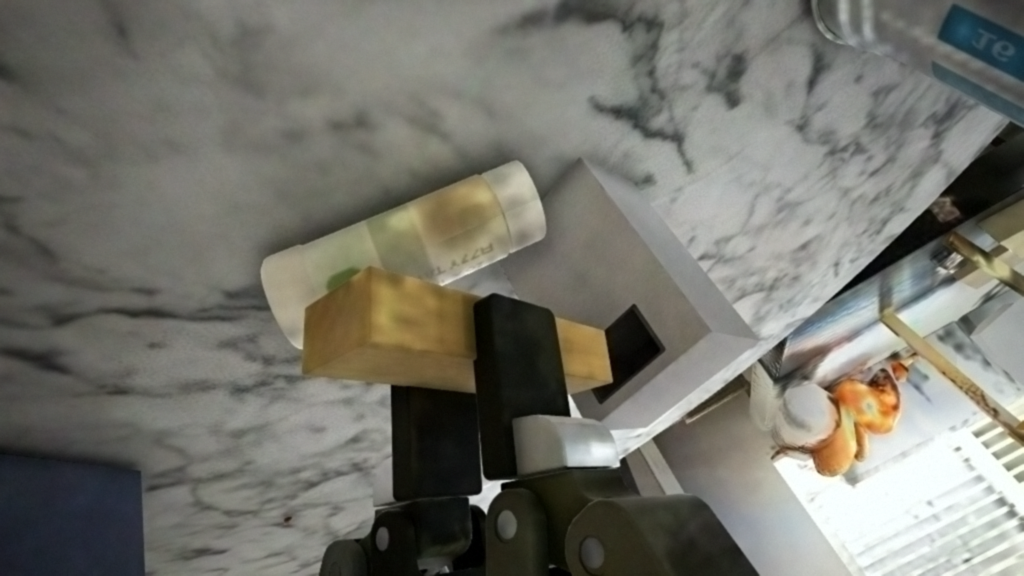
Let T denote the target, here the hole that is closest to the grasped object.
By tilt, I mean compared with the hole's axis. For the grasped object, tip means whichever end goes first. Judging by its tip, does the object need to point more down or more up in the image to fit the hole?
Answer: up

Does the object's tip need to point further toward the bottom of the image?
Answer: No

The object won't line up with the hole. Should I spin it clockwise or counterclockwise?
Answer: Spin it 21° counterclockwise.

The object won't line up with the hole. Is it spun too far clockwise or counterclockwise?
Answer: It's spun 21° too far clockwise.

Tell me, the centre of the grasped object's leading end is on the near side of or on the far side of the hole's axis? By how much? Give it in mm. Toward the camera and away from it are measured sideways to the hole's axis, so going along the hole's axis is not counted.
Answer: near side, 6.1 mm

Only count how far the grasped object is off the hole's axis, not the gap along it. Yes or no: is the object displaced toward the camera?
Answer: Yes

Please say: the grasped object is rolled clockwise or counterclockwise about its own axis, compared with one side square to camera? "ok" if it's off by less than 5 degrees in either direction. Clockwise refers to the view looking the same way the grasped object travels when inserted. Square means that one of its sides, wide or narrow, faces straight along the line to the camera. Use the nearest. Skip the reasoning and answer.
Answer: counterclockwise
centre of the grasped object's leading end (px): (573,367)
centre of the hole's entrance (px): (617,354)
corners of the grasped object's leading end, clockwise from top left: (537,354), (605,330), (614,382), (543,402)
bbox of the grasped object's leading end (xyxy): [537, 330, 614, 402]
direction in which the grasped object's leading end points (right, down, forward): [0.70, 0.21, 0.68]
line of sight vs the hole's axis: 34 degrees

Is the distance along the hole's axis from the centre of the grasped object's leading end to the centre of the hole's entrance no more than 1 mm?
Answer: no
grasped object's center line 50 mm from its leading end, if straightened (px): (432,359)
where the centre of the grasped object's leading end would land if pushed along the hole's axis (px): (632,370)
